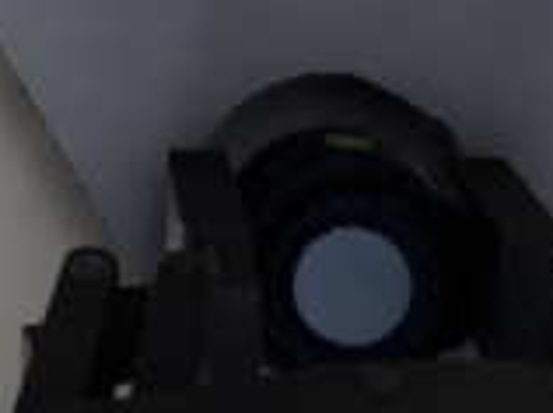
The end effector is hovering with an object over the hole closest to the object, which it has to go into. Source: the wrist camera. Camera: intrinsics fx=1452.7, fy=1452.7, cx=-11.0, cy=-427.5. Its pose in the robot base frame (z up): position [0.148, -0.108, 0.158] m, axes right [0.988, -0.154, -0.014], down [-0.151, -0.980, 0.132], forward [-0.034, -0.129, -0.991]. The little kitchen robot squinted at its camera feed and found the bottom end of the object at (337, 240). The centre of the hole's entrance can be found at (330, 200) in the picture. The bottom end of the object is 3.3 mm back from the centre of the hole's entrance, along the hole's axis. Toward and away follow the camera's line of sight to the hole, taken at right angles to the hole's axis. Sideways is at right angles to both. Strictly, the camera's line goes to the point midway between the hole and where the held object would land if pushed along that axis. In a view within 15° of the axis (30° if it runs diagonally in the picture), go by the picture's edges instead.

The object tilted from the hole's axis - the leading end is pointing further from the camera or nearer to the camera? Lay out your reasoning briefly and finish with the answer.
If it were straight, the object would be seen about 34° from end-on
It's seen about 27° from end-on
Its tail end leans 34 - 27 = 7° nearer to the camera, so its leading end points further from the camera
So: Further
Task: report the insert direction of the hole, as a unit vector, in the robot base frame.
[0.00, 0.00, -1.00]
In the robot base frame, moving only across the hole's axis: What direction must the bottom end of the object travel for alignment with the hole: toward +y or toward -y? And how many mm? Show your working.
Move to the right ≈ 0.9 mm, along [0.98, 0.22, 0.00]
Move further from the camera ≈ -3.2 mm, along [0.22, -0.98, 0.00]
y: 0.9 × 0.22 + -3.2 × -0.98 = 3.3 mm
So: 3.3 mm +y
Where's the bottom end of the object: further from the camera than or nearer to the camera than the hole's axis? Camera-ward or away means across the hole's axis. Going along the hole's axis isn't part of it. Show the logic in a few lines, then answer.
Leading end at (337, 240), hole at (330, 200)
Gap along the axis ≈ 3.3 mm
Pushed straight in, it lands at (331, 225)
Its miss has a component of 23.5 px further from the camera
Scale that way ≈ 7.29 px/mm
Offset = 23.5 / 7.29 = 3.2 mm
So: Further
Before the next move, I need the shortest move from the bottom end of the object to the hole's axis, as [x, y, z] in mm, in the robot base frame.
[0.2, 3.3, 0.0]
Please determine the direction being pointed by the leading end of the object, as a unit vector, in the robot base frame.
[-0.02, -0.14, -0.99]
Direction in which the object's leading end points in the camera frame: [0.02, 0.00, 1.00]
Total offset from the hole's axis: 3.4 mm
